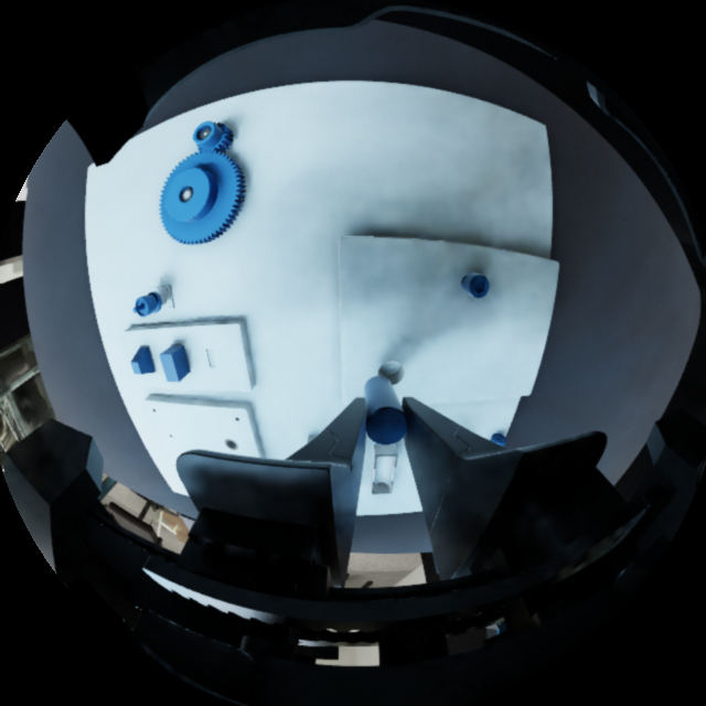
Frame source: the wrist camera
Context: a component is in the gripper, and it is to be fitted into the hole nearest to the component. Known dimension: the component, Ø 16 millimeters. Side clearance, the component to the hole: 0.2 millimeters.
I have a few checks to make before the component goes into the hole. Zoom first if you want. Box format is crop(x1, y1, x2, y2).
crop(300, 310, 470, 480)
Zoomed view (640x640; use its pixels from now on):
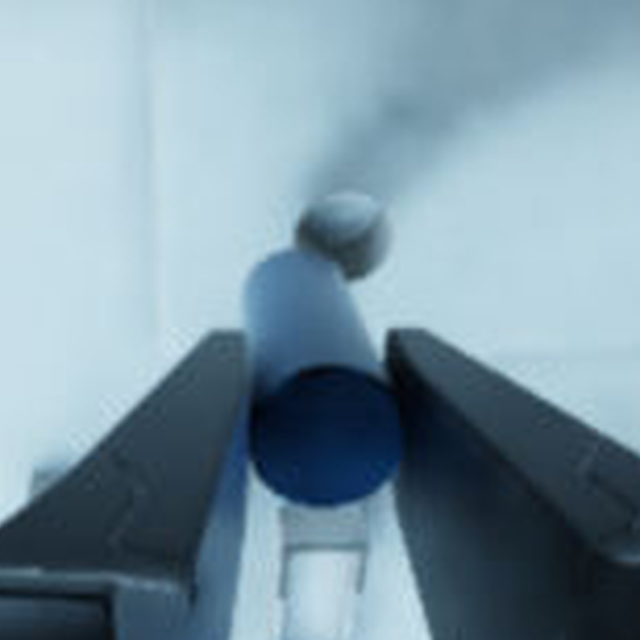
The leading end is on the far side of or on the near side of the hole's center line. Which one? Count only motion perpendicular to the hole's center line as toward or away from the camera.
Near side
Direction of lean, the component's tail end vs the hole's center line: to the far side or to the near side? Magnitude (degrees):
Near side, 15°
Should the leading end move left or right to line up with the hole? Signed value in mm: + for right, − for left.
9.7
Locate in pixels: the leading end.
x=294, y=300
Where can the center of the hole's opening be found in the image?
x=343, y=239
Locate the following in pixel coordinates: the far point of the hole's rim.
x=353, y=281
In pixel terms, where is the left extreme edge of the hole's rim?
x=294, y=251
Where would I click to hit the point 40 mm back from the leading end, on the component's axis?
x=320, y=406
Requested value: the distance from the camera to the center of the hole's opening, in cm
16.0 cm
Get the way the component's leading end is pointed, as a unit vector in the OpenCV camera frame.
[0.03, -0.15, 0.99]
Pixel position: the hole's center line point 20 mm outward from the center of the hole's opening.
x=363, y=302
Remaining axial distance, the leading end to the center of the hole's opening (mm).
19.4 mm
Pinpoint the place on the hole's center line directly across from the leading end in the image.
x=362, y=300
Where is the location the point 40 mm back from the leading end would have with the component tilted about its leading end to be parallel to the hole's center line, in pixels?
x=328, y=484
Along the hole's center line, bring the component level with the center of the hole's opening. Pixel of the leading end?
x=283, y=238
